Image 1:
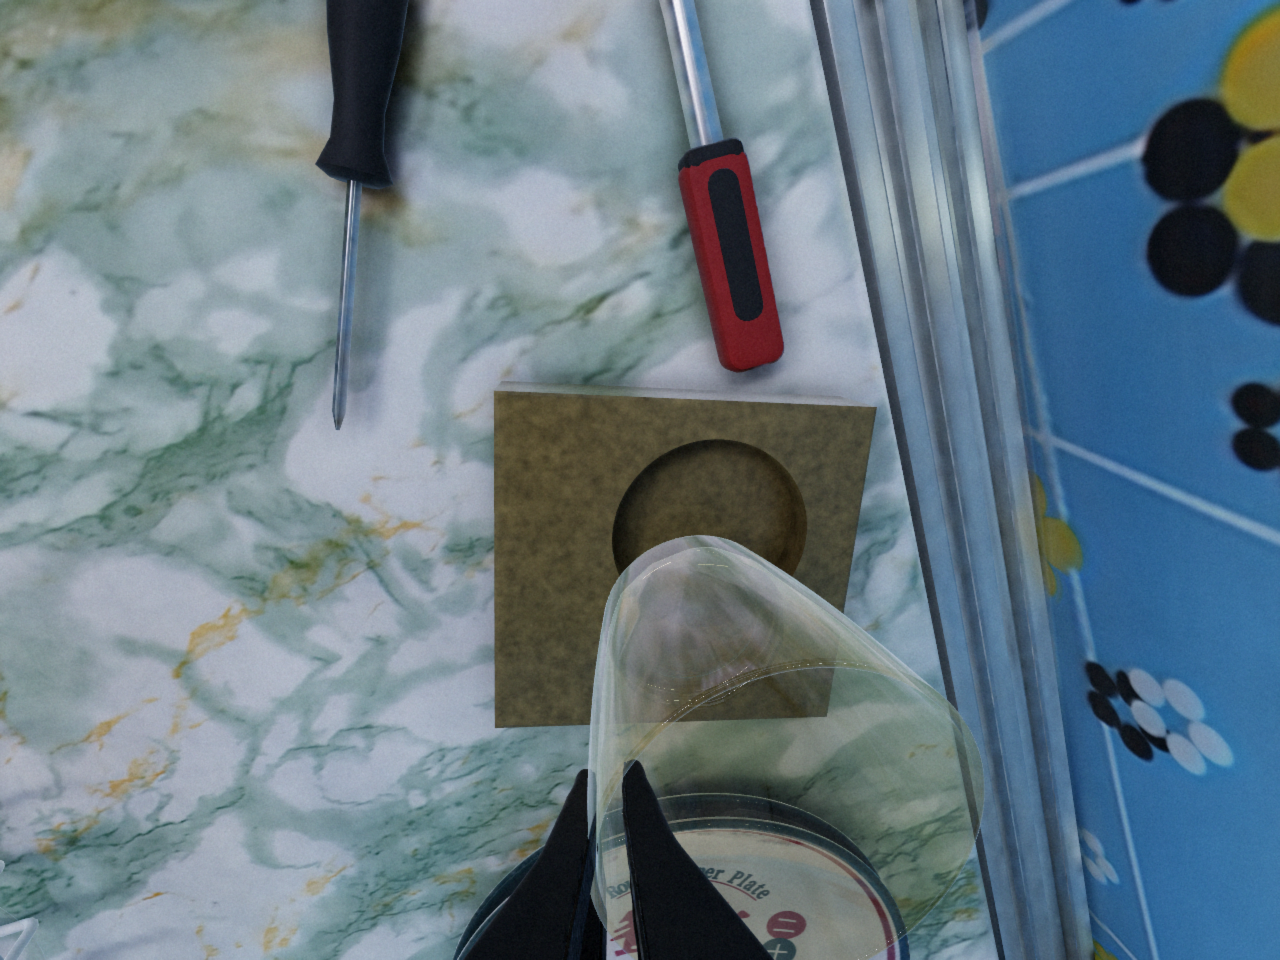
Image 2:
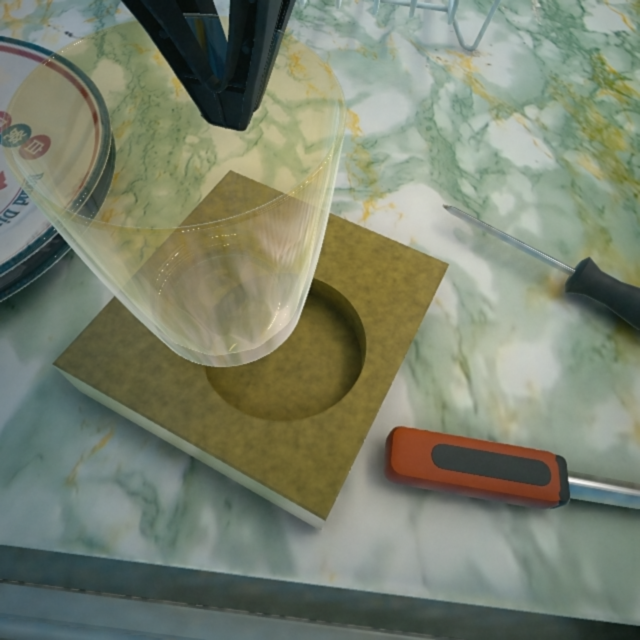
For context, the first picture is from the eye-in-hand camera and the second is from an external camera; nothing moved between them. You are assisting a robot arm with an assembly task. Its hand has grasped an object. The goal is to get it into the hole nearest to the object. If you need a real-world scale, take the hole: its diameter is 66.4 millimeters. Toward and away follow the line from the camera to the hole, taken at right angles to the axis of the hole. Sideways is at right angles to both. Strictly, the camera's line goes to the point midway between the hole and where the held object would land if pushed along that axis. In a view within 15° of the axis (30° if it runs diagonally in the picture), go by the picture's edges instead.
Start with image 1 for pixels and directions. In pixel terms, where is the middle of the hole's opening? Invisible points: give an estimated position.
(711, 537)
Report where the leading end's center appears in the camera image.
(691, 616)
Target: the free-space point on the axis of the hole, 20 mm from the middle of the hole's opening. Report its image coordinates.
(727, 560)
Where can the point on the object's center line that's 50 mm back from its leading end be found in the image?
(733, 709)
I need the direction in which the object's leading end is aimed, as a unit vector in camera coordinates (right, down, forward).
[-0.14, -0.28, 0.95]
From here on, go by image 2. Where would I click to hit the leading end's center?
(229, 301)
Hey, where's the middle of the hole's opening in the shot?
(283, 340)
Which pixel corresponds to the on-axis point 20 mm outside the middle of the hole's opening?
(283, 314)
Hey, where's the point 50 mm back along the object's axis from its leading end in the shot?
(208, 218)
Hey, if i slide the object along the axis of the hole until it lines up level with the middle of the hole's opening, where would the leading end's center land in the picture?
(229, 302)
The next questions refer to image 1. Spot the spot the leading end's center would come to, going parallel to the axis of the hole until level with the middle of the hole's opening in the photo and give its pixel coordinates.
(691, 615)
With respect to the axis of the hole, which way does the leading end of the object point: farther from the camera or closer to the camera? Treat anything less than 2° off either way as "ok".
ok
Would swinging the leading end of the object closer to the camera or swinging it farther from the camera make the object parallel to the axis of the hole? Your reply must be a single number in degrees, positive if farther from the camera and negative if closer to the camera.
1.0
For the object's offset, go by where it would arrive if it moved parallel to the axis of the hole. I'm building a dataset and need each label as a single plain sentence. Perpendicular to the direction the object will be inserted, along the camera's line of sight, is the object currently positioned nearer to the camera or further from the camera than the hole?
It is positioned further from the camera.
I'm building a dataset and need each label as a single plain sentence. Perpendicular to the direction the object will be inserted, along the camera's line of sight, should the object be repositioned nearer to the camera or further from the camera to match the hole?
It should be repositioned nearer to the camera.
